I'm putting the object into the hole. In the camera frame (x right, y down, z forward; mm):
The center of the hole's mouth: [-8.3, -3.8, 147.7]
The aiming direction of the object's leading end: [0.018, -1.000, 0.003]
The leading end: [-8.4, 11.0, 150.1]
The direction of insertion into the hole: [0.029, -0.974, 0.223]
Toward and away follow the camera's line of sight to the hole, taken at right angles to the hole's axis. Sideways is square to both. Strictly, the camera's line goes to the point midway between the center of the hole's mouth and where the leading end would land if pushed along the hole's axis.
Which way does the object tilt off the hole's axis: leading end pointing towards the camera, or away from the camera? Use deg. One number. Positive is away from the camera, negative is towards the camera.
-13
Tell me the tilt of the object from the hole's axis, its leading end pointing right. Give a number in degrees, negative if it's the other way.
-1
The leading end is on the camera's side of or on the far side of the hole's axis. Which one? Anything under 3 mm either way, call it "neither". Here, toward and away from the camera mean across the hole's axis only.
Far side
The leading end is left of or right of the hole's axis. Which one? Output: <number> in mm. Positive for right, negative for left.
0.7
